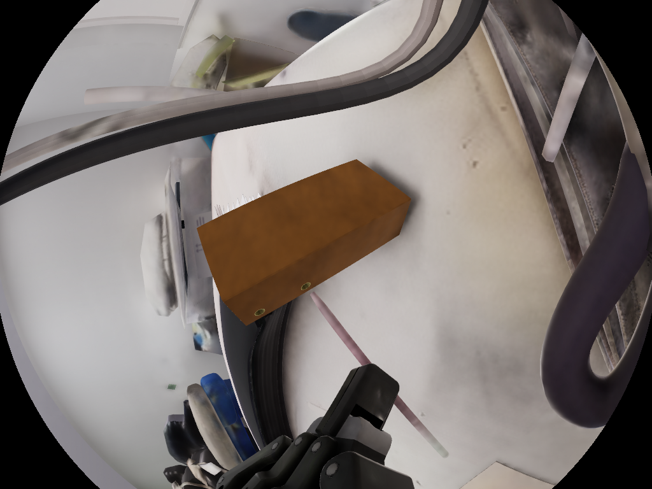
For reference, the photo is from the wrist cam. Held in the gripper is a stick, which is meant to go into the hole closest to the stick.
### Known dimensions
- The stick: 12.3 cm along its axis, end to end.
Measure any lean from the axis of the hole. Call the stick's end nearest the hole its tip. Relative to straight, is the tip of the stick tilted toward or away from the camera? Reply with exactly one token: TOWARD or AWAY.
TOWARD
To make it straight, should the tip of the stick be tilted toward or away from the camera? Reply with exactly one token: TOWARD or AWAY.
AWAY
